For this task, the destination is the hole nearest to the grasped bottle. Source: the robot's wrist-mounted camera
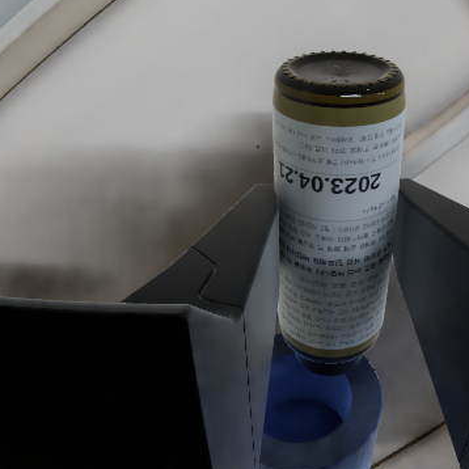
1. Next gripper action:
Tilt the grasped bottle's rear end 2° left and 9° closer to the camera, pivoting on its leading end. Shift the grasped bottle 0.75 cm left and 1.05 cm closer to the camera. Then guide it straight in.
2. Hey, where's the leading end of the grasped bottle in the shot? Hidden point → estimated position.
(329, 350)
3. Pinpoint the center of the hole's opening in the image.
(298, 396)
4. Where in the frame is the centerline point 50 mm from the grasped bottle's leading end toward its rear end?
(336, 167)
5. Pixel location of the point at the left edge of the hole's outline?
(245, 396)
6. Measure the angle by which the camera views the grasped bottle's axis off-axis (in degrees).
42°
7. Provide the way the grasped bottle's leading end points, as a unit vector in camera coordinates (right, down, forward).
[0.03, 0.91, 0.41]
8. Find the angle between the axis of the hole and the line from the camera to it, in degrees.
29°
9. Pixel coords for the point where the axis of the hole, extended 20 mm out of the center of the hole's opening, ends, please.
(295, 350)
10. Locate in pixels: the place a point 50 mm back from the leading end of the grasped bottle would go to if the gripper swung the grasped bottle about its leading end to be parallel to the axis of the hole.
(329, 192)
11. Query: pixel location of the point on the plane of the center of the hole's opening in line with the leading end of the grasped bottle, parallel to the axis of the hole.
(328, 358)
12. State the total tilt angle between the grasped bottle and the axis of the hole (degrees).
9°
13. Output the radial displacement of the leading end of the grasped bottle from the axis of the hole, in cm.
1.29 cm
